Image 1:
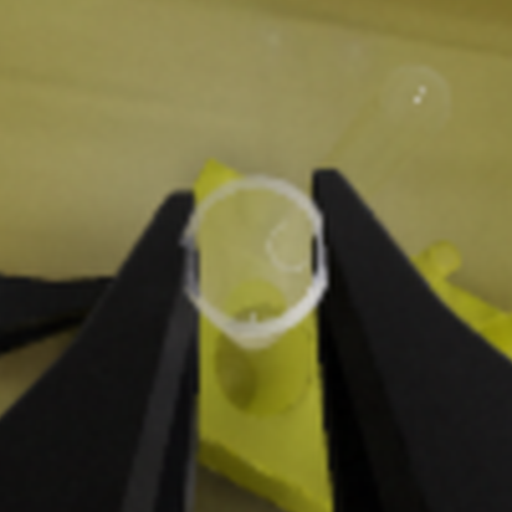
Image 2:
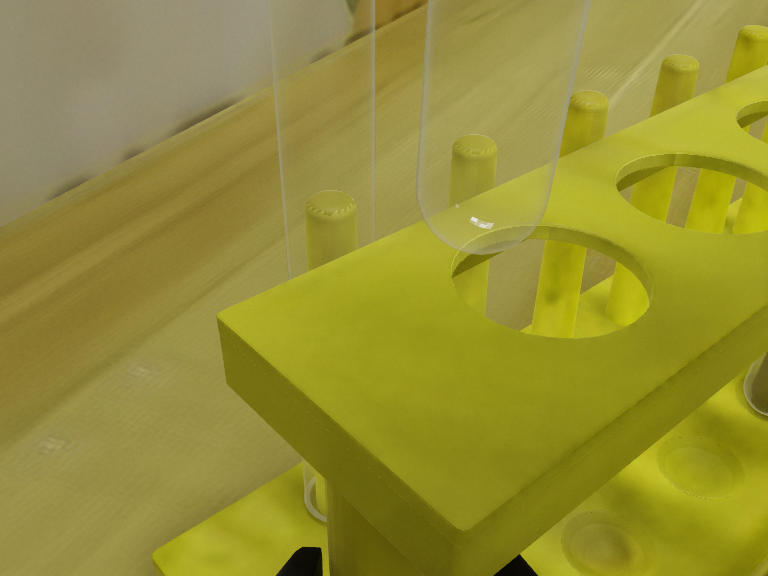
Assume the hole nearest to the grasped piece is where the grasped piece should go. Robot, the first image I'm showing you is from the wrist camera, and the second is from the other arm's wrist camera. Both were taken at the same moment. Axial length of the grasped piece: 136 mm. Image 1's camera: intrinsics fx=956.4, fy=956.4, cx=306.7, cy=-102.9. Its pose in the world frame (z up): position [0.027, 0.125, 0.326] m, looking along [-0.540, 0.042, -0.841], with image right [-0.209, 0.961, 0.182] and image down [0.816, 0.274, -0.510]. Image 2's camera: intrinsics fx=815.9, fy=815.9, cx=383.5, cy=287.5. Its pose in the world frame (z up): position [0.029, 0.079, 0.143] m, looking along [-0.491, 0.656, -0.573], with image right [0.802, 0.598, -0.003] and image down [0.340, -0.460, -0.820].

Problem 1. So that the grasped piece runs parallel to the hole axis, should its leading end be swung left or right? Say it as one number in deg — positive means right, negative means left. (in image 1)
-8
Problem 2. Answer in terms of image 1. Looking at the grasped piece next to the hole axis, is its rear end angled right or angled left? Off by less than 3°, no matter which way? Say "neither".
Left
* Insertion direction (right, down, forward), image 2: [0.00, 0.82, 0.57]
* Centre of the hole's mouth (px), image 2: [550, 275]
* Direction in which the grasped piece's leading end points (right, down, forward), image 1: [-0.05, 0.44, 0.90]
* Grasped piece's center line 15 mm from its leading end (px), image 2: [490, 125]
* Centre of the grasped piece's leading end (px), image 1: [255, 314]
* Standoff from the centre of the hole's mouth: 4.6 mm
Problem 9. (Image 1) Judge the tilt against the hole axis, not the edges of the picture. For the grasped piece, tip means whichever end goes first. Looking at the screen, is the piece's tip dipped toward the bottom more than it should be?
No
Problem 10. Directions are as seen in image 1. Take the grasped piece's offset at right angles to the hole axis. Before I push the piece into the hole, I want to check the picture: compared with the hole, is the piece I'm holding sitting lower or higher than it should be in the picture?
higher
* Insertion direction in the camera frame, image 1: [-0.18, 0.51, 0.84]
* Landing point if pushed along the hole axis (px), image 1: [252, 317]
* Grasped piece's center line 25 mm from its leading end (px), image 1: [255, 309]
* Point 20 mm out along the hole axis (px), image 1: [278, 348]
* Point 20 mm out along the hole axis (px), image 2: [572, 113]
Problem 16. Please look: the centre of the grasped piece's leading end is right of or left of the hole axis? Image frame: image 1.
Left
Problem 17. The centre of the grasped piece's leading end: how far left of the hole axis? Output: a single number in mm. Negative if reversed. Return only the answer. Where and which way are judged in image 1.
3.0
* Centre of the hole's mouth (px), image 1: [264, 358]
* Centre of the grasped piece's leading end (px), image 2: [475, 238]
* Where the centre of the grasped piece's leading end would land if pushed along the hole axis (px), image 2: [472, 272]
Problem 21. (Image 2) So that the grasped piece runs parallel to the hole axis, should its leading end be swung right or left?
Right
